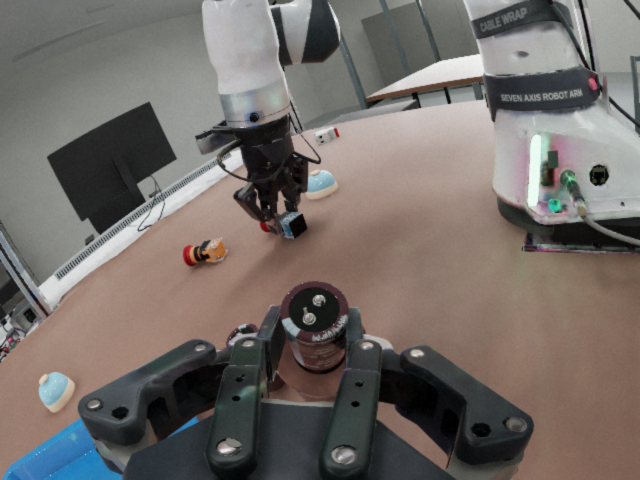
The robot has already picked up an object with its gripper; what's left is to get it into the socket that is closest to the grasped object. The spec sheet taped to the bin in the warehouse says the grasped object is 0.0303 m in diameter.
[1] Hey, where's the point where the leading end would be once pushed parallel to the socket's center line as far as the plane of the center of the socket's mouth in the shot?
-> (319, 347)

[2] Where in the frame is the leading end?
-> (319, 345)

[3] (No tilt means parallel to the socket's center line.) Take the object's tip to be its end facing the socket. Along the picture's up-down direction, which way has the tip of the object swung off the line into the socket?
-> Downward

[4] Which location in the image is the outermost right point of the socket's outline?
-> (347, 346)

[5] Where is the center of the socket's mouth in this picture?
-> (319, 347)

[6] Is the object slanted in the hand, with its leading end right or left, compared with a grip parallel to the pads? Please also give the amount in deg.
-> 0°

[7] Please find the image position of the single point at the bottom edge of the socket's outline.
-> (319, 374)

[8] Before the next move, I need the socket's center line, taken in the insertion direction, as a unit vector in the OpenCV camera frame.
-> [0.04, 0.50, 0.87]

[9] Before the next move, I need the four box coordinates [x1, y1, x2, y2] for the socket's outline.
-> [292, 320, 347, 374]

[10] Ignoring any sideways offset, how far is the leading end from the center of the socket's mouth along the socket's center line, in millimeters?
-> Unclear from nearly end-on: about 0 to 19 mm. A look from the side would help.

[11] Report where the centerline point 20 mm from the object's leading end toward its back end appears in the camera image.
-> (317, 331)

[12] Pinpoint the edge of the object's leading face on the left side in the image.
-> (292, 345)

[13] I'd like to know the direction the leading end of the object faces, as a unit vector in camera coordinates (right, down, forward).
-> [0.05, 0.64, 0.77]

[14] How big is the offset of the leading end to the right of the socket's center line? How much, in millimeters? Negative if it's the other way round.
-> 0.0
